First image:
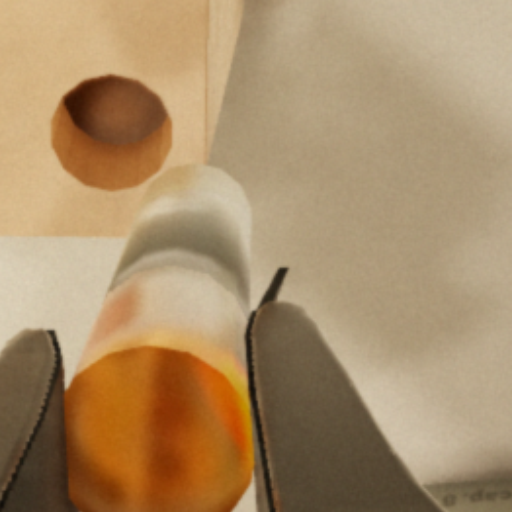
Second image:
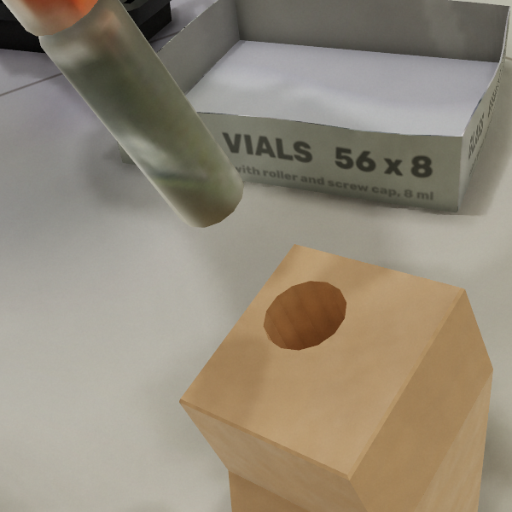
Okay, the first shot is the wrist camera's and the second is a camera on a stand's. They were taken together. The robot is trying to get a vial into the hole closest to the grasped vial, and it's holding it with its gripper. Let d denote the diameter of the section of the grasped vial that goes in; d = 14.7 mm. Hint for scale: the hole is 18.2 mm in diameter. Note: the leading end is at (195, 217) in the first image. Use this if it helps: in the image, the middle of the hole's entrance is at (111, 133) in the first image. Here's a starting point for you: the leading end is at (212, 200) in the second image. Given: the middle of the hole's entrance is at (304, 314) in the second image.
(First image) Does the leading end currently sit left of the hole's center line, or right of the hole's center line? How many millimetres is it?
12.3 mm right

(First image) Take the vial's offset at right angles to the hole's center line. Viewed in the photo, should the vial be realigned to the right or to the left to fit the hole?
Left

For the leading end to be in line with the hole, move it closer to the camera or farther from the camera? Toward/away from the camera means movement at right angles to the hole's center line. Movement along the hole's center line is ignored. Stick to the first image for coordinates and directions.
closer

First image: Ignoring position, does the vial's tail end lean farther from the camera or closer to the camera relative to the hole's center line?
closer

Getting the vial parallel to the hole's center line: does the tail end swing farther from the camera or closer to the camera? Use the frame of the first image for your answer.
farther
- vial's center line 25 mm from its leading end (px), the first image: (186, 265)
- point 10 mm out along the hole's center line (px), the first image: (107, 155)
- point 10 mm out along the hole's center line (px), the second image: (288, 283)
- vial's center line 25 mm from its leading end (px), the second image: (152, 119)
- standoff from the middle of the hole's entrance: 29.0 mm
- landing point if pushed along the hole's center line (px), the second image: (264, 293)
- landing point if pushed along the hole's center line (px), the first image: (194, 146)
